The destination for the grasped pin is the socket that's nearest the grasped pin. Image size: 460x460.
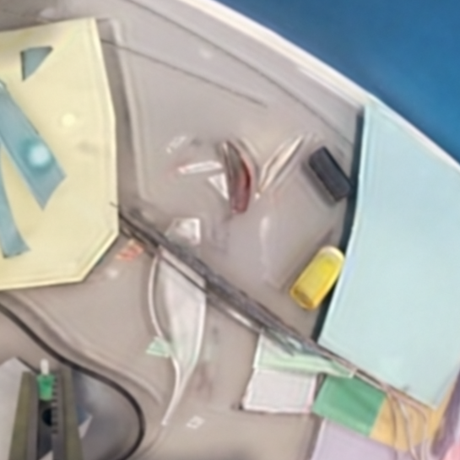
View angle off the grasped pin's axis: 51°
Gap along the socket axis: 10.9 mm
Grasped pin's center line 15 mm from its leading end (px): (44, 364)
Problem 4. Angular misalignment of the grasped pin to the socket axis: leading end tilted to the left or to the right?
Right
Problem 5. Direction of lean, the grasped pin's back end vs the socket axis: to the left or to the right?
Left
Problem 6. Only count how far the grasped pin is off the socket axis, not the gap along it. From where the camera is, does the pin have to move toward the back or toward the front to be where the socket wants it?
front
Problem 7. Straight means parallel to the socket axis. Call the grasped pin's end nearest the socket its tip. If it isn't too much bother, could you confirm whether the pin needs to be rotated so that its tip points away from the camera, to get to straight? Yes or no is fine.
Yes
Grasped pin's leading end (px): (47, 395)
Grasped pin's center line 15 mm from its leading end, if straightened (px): (54, 369)
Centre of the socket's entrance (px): (54, 417)
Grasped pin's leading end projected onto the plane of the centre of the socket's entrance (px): (42, 412)
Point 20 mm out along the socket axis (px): (64, 385)
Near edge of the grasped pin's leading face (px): (45, 400)
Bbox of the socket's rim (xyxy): [44, 410, 64, 426]
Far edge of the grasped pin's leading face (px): (49, 389)
